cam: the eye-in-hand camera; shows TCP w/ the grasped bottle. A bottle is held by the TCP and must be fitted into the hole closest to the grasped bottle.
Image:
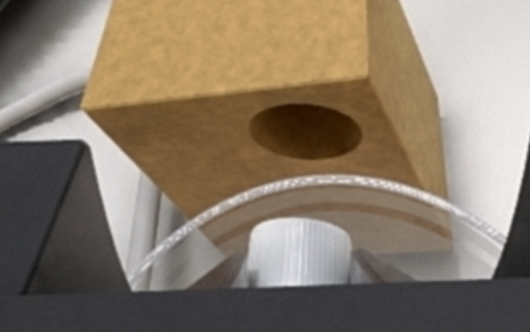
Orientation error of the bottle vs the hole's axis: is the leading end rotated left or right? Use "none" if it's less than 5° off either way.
none
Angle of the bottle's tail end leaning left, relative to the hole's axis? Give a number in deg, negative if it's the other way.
0
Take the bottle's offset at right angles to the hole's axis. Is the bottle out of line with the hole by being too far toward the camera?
No
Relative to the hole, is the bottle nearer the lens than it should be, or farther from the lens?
Farther
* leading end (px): (300, 236)
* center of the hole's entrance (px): (305, 133)
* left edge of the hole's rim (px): (248, 128)
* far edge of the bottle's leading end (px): (300, 255)
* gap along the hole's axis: 20.9 mm
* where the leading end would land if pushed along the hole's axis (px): (305, 136)
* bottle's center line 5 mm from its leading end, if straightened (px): (299, 263)
